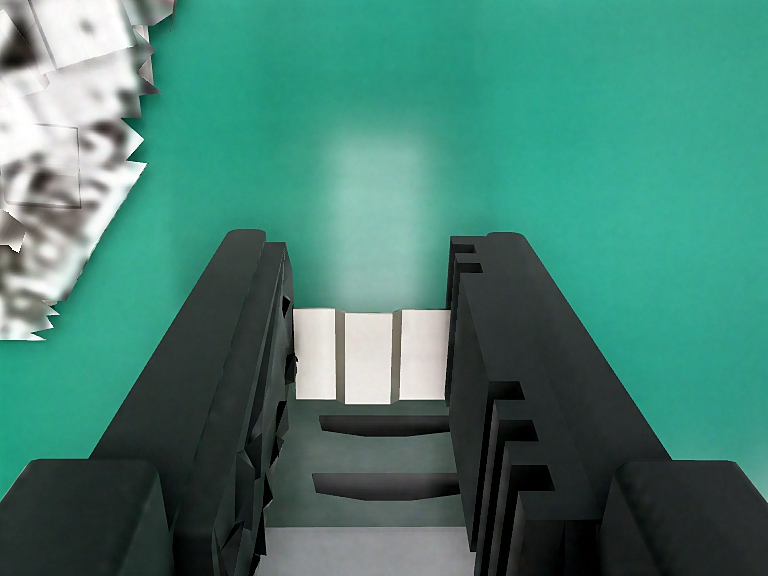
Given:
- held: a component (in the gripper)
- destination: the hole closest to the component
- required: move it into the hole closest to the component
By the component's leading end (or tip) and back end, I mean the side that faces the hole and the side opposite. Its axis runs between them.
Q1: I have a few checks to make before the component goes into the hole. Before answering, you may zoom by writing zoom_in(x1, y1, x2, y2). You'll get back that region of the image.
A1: zoom_in(140, 166, 550, 576)
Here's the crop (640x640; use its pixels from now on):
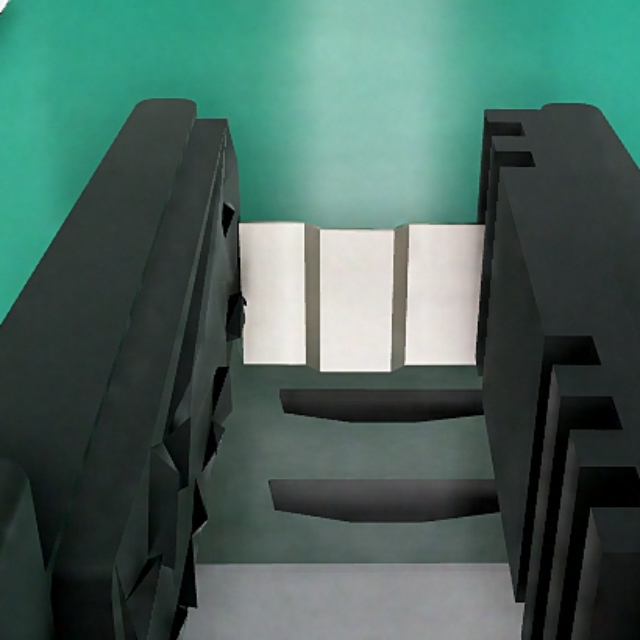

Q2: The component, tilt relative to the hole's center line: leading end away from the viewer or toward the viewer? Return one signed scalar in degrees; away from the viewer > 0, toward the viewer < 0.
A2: -1

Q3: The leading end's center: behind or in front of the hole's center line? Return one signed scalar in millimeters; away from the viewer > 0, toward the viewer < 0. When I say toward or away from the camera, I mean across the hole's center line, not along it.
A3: -0.5
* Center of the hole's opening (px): (398, 500)
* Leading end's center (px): (366, 360)
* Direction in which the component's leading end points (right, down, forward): [-0.02, 0.92, 0.38]

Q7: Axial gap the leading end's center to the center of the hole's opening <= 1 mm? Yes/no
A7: No
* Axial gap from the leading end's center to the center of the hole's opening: 12.0 mm
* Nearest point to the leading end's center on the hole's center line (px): (402, 356)
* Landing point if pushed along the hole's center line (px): (364, 504)
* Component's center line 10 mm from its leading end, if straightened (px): (368, 224)
